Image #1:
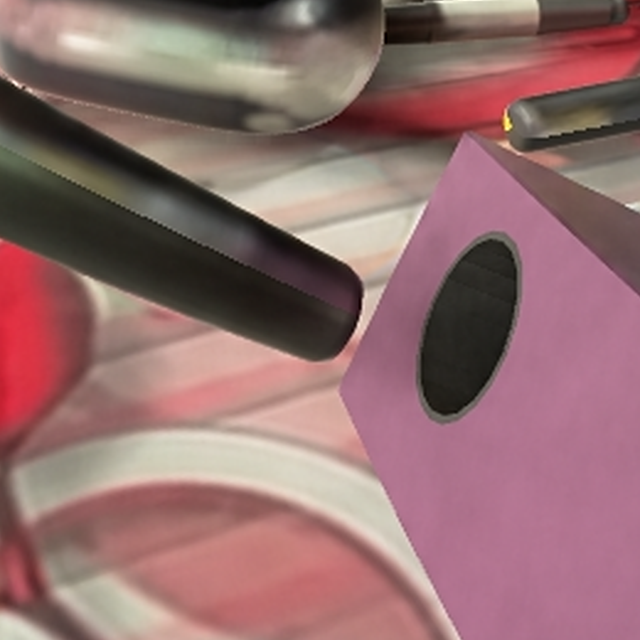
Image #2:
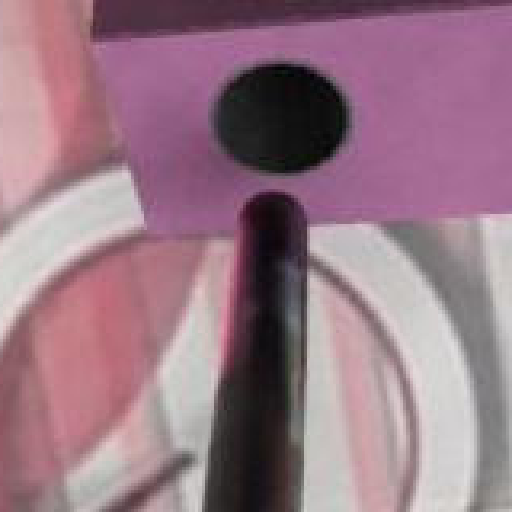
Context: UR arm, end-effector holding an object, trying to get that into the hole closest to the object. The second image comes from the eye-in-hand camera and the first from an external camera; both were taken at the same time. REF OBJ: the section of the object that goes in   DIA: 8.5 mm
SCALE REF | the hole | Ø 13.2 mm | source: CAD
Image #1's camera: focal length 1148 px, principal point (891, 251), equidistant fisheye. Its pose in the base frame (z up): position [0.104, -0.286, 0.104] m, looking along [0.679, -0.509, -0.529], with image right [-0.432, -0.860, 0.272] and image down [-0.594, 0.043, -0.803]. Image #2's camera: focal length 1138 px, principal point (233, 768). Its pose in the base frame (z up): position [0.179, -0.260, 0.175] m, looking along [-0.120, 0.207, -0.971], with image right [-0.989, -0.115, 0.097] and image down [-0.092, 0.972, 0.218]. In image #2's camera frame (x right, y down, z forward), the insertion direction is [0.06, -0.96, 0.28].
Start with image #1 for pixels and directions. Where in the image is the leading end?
(346, 321)
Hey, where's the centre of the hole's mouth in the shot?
(466, 326)
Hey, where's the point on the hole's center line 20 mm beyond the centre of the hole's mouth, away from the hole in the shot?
(214, 228)
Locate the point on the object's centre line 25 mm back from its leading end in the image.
(22, 170)
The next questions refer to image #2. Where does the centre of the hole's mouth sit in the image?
(281, 121)
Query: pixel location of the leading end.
(273, 211)
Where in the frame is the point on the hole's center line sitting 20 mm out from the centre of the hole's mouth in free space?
(272, 289)
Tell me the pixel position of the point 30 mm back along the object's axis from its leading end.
(255, 466)
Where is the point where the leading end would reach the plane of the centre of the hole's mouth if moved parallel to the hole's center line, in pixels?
(277, 145)
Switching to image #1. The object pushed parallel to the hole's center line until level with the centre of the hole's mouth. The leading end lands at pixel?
(445, 356)
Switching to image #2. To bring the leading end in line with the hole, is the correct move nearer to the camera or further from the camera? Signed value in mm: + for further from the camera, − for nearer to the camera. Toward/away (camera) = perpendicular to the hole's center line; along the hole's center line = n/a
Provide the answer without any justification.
-3.0
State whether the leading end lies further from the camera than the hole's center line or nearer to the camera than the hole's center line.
Further
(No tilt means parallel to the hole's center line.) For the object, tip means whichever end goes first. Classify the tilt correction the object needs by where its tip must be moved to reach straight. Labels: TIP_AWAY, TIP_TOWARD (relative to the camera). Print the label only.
TIP_TOWARD
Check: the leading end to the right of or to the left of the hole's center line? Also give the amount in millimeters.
Left, 0.2 mm
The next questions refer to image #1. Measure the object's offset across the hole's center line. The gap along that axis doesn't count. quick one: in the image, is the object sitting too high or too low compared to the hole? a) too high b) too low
b
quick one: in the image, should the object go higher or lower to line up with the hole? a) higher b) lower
a
